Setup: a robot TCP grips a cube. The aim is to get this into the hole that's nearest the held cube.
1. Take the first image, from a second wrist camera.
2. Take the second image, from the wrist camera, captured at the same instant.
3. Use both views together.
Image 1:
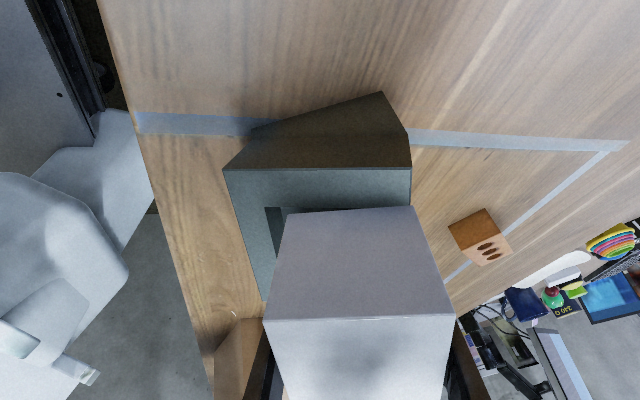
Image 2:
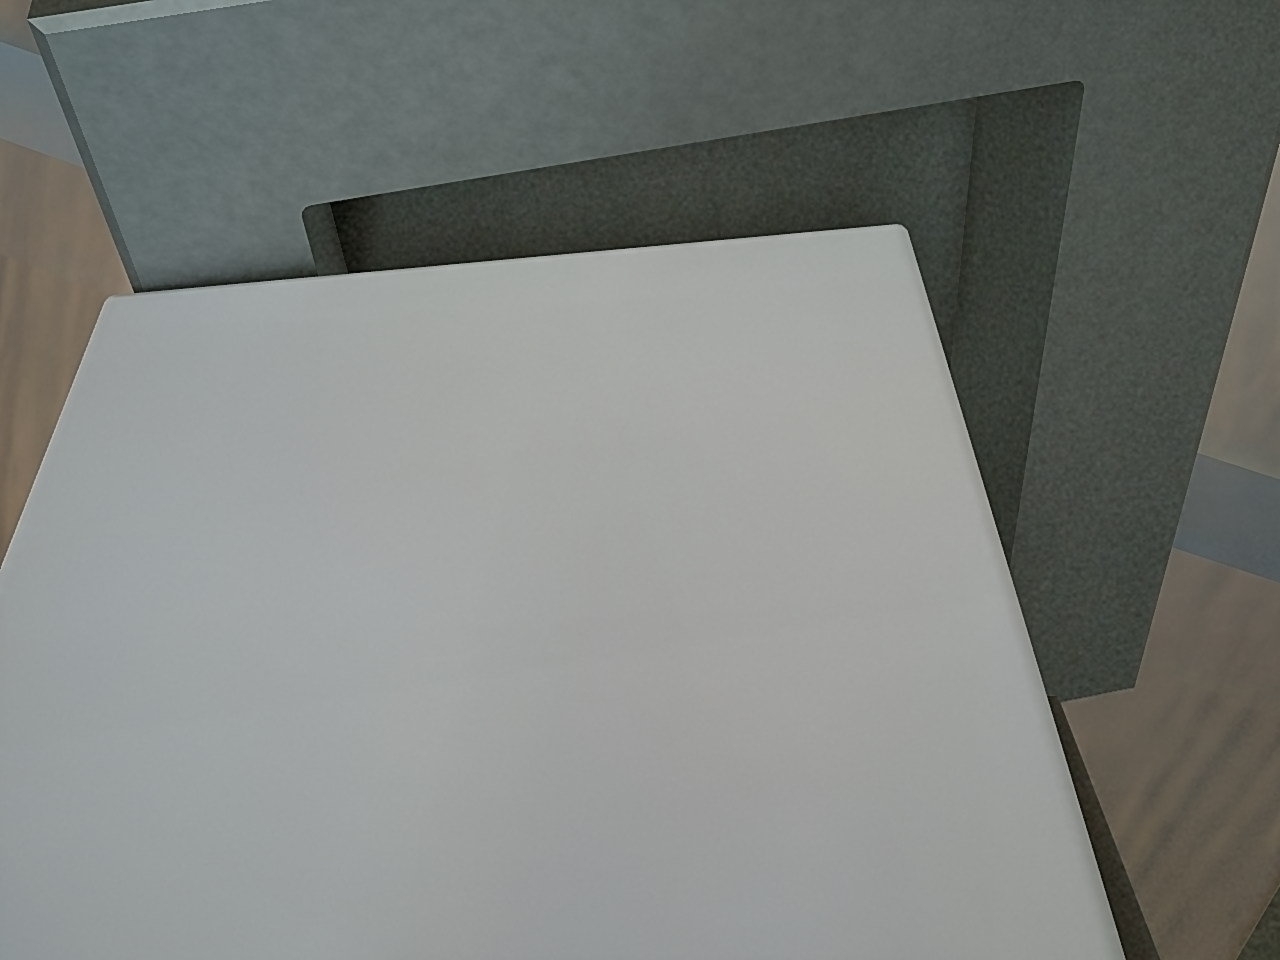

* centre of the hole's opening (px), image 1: (325, 252)
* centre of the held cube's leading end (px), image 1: (352, 255)
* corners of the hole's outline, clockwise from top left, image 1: (263, 206), (380, 208), (380, 294), (283, 286)
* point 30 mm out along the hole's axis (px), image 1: (315, 291)
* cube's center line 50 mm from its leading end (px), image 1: (358, 335)
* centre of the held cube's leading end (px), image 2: (552, 536)
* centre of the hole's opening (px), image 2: (715, 437)
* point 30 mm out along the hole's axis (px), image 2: (794, 674)
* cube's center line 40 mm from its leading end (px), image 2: (547, 913)
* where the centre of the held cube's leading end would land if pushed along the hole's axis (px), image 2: (544, 497)
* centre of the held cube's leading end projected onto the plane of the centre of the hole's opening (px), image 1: (353, 249)
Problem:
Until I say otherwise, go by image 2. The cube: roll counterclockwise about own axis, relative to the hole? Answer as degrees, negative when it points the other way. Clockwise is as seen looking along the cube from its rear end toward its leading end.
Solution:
1
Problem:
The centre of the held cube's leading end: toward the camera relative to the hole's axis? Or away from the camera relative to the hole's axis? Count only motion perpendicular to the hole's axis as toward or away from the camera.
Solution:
away
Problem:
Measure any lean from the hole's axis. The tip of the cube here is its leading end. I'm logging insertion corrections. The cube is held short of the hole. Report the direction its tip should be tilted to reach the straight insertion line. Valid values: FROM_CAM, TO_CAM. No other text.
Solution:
TO_CAM
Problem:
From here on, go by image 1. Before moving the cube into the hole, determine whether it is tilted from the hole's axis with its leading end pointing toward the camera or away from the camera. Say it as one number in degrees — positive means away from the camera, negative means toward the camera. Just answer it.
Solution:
1
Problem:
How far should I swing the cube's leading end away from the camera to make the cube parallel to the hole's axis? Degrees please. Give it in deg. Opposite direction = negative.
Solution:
-1
